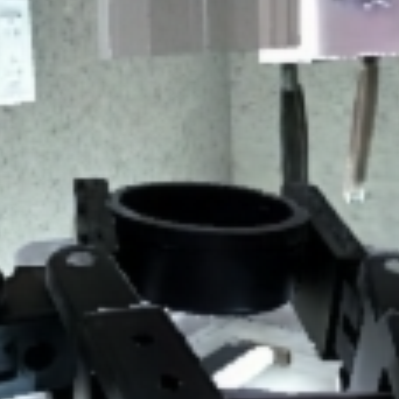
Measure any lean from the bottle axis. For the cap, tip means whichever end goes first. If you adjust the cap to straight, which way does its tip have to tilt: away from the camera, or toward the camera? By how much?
Away from the camera, 2 degrees

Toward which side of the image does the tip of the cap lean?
Right
